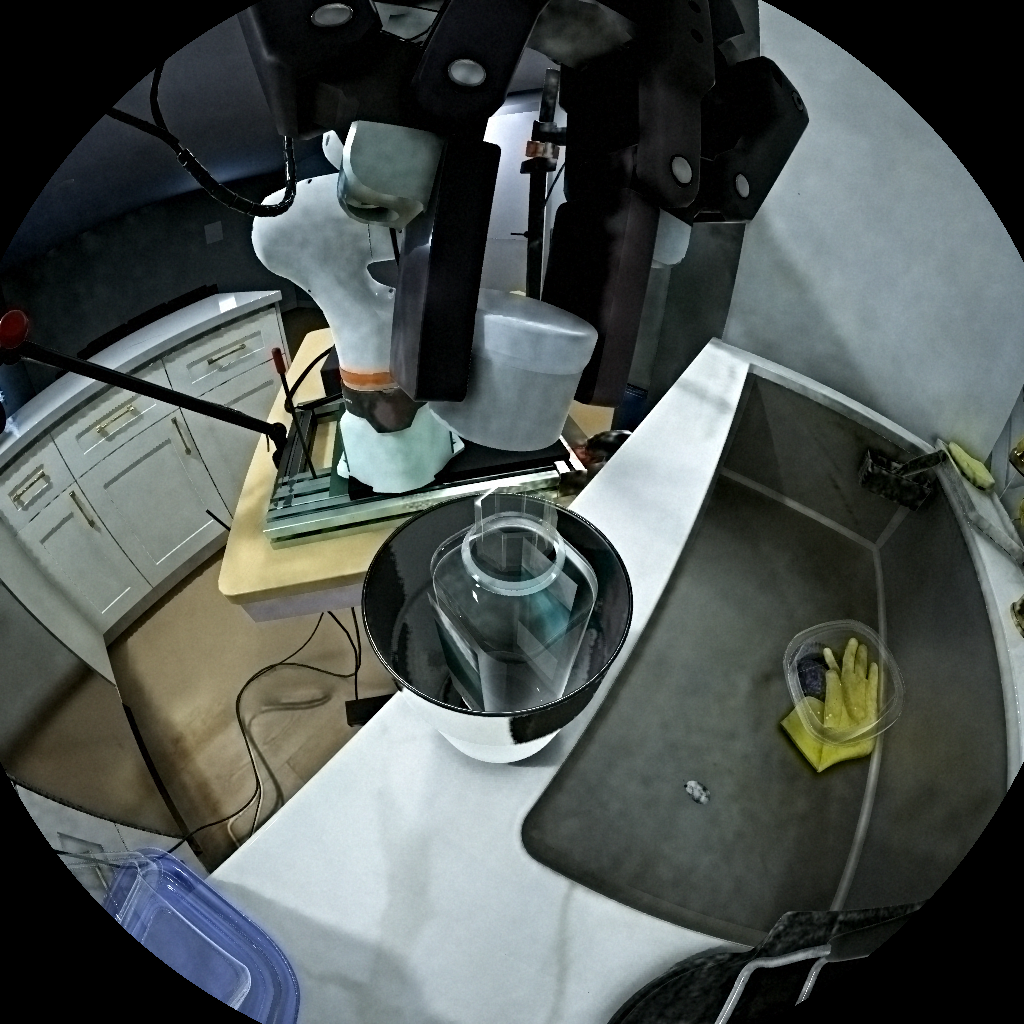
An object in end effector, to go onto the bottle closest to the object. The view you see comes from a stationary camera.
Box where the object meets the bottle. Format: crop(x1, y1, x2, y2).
crop(360, 230, 700, 570)
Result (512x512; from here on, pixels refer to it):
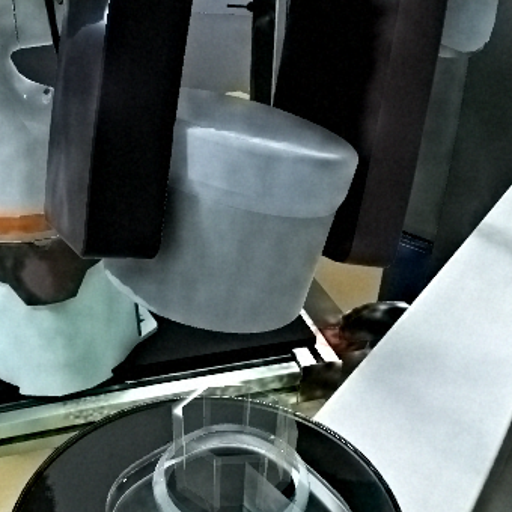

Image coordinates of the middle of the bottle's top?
[233, 418]

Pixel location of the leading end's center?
[204, 276]

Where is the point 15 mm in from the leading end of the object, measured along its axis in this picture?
[239, 151]

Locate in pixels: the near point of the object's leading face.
[201, 330]

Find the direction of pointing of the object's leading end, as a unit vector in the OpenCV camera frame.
[-0.26, 0.73, 0.64]

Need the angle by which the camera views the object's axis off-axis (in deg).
64 degrees

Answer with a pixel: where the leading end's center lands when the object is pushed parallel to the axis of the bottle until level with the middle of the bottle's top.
[204, 425]

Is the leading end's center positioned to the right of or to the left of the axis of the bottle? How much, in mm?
Left, 4 mm

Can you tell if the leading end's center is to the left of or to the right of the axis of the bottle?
Left

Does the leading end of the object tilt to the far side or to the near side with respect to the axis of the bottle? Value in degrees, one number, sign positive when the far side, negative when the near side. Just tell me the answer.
-2

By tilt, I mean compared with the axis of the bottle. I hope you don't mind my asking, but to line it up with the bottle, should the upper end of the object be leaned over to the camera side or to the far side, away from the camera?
Camera side

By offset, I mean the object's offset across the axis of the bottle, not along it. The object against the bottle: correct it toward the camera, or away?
away

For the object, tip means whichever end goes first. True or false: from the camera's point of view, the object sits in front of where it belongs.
True

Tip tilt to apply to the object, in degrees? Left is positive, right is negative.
-14°

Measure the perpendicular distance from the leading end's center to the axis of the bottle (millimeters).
4 mm
